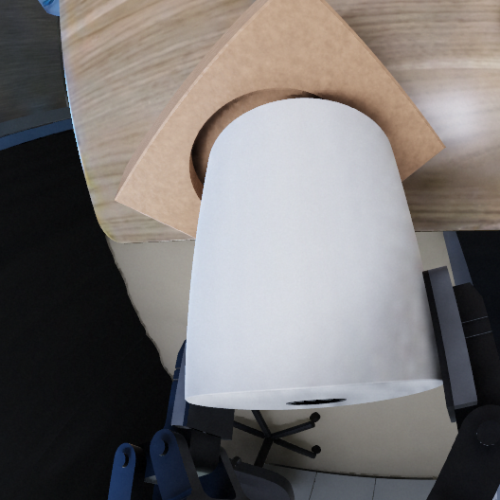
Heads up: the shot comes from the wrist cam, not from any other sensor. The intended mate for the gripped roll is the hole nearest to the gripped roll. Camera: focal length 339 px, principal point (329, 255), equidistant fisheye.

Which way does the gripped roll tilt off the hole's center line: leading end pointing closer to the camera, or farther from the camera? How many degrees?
closer, 10°

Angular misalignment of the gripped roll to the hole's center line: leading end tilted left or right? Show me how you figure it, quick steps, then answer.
Leading end at (301, 173)
50 mm back along its center line: (308, 298)
If it were straight, that would be at (335, 278)
The difference has a component of 31.7 px left
At about 3.47 px/mm, that's 31.7 / 3.47 = 9.1 mm
Its rear end leans asin(9.1 / 50) = 10° that way, so its leading end points right
Final answer: right

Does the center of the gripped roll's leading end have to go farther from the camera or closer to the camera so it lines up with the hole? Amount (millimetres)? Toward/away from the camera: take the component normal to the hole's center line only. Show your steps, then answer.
Leading end at (301, 173), hole at (274, 167)
Gap along the axis ≈ 13.5 mm
Pushed straight in, it lands at (295, 154)
Its miss has a component of 6.9 px closer to the camera
Scale that way ≈ 2.0 px/mm
Offset = 6.9 / 2.0 = 3.4 mm
Final answer: farther, 3.4 mm

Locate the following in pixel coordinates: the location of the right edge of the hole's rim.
(356, 146)

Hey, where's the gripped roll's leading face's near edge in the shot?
(280, 99)

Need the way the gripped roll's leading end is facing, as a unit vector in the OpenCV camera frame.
[-0.09, -0.88, 0.48]

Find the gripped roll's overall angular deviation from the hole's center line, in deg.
15°
